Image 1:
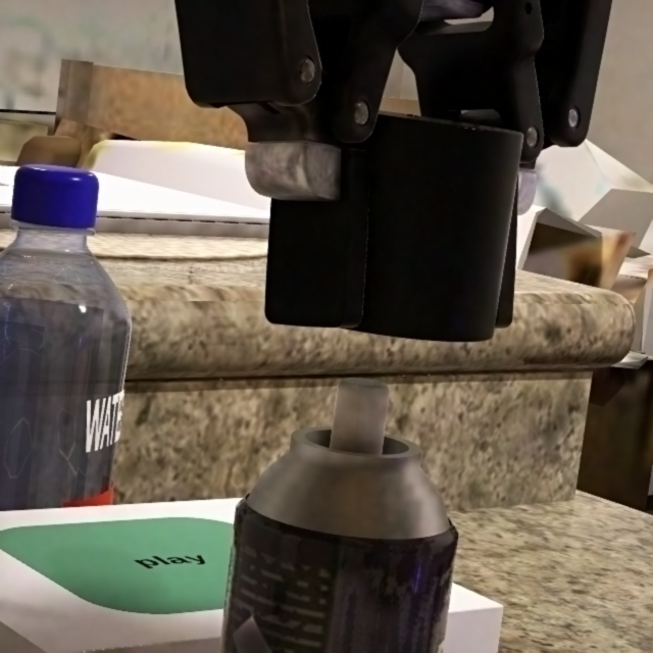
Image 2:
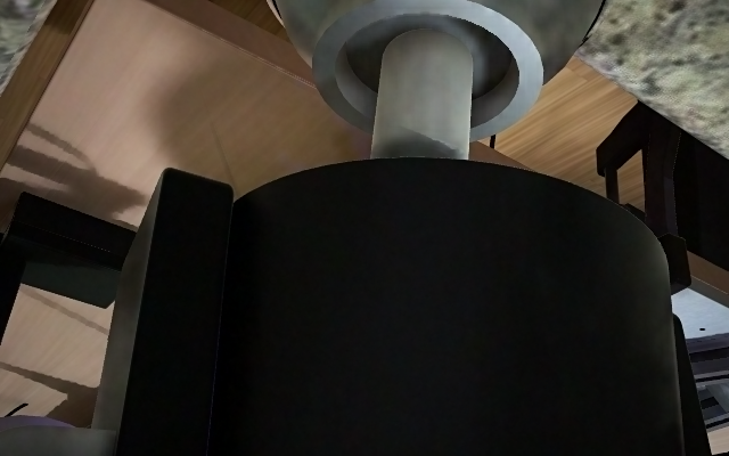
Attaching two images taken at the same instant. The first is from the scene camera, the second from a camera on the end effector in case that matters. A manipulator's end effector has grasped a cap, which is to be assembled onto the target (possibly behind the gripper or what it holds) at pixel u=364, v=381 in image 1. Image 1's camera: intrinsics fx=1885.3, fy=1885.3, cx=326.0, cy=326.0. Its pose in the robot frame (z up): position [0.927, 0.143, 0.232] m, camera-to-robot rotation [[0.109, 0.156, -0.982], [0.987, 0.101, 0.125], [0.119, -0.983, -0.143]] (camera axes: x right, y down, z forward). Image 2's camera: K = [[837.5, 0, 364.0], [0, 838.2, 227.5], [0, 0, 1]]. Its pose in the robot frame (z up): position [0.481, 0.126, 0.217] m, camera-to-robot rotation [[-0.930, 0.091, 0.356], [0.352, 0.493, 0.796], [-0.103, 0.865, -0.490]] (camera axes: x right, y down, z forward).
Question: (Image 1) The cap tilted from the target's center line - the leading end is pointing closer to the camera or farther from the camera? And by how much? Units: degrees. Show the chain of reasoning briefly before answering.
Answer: If it were straight, the cap would be seen about 82° from end-on
It's seen about 83° from end-on
Its tail end leans 83 - 82 = 1° farther from the camera, so its leading end points closer to the camera
So: closer, 1°

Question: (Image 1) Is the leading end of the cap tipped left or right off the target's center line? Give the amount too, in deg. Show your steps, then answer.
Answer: Leading end at x=380, y=320
30 mm back along its center line: x=399, y=189
If it were straight, that would be at x=397, y=188
The difference has a component of 2.3 px right
At about 4.46 px/mm, that's 2.3 / 4.46 = 0.5 mm
Its tail end leans asin(0.5 / 30) = 1° that way, so its leading end points left
So: left, 1°

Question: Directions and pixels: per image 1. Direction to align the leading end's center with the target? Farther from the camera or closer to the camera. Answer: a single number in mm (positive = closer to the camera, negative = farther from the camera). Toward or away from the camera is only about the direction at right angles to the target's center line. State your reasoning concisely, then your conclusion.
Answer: Image 1: leading end at x=380, y=320, target at x=364, y=381
Image 2: leading end at x=431, y=279, target at x=418, y=168
Let g be the gap along the axis, d the offset away from image 1's camera, and s the offset to the right in image 1
s ≈ 1.9 mm
In image 1 it looks 14.3 mm out along the axis: 0.99 g + 0.17 d = 14.3
In image 2 it looks 2.6 mm across the axis (right is positive): 0.98 d + 0.2 s = 2.6
Solving: g = 14.1 mm, d = 2.3 mm
So: 2.3
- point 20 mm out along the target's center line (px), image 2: x=405, y=319
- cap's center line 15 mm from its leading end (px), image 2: x=424, y=406
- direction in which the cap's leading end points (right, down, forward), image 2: [0.09, -0.87, 0.48]
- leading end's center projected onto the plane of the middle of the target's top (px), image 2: x=438, y=176
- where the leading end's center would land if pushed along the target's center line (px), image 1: x=373, y=381

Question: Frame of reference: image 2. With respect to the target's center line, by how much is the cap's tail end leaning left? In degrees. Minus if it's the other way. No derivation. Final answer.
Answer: -1
